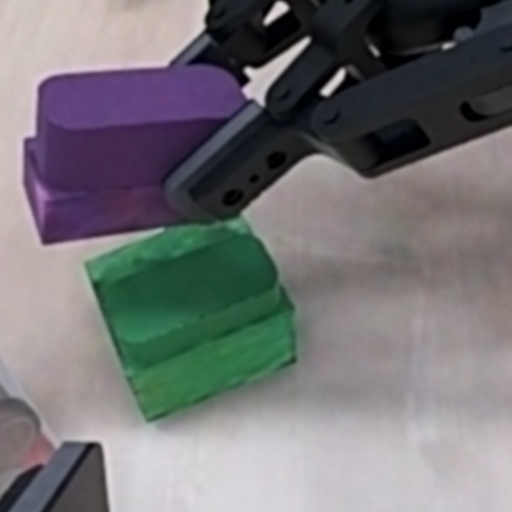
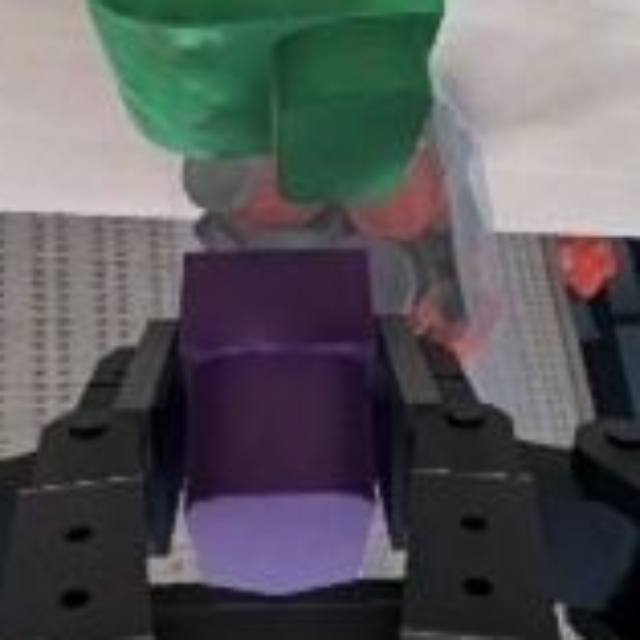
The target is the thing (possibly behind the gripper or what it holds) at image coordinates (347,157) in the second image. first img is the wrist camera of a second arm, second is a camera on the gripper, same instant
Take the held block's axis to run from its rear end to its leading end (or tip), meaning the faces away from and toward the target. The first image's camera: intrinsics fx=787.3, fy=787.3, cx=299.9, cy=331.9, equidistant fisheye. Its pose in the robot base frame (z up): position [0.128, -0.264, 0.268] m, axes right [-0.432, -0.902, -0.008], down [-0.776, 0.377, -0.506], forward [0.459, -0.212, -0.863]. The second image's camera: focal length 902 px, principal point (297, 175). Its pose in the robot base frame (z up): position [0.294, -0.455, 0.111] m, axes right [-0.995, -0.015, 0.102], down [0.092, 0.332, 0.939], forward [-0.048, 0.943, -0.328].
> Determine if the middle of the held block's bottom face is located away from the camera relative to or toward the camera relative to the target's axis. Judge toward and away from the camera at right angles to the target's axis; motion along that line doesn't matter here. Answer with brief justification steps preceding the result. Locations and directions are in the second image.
The second image: leading end at (277, 338), target at (347, 157)
The first image: leading end at (130, 199), target at (190, 285)
Let g be the gap along the axis, d the offset away from the second image's camera, and s the offset to the right in the second image
s ≈ -17.2 mm
In the second image it looks 32.6 mm out along the axis: 0.94 g + 0.34 d + 0.02 s = 32.6
In the first image it looks -12.5 mm across the axis (right is positive): -0.97 d + 0.24 s = -12.5
Solving: g = 31.9 mm, d = 8.6 mm
Answer: away
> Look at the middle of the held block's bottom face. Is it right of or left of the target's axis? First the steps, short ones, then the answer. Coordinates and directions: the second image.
Leading end at (277, 338), target at (347, 157)
Gap along the axis ≈ 31.9 mm
Pushed straight on, it lands at (262, 181)
Its miss has a component of 87.0 px left
Scale that way ≈ 5.06 px/mm
Offset = 87.0 / 5.06 = 17.2 mm
Answer: left
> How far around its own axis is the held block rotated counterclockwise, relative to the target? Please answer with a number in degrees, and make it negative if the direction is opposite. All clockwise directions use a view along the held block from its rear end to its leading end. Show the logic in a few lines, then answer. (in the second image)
Across its leading end, its midline runs from (197, 340) to (357, 337)
Matched to the target, that would run from (197, 341) to (357, 336)
So it's rolled about 0°
Answer: 0
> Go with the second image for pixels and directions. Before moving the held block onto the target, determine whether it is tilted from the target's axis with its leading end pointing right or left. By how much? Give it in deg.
right, 3°
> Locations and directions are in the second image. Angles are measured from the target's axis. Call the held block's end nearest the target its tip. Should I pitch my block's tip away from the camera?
No.
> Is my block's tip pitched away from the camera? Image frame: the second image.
Yes.
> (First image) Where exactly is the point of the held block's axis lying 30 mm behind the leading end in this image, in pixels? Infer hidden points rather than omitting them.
(141, 119)
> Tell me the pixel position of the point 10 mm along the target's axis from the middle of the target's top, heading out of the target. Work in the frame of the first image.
(186, 267)
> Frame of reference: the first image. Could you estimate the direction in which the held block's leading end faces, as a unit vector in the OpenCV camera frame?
[-0.25, 0.65, 0.72]
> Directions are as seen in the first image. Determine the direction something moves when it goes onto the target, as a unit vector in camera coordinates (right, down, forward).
[0.01, 0.51, 0.86]
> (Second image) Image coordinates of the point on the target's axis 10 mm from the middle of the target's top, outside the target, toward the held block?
(353, 206)
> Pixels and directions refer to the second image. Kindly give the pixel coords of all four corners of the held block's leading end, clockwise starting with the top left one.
(182, 250), (369, 246), (348, 404), (208, 408)
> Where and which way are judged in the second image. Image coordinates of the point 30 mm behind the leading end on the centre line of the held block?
(280, 497)
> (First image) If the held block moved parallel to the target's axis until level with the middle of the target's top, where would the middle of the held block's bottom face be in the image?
(147, 259)
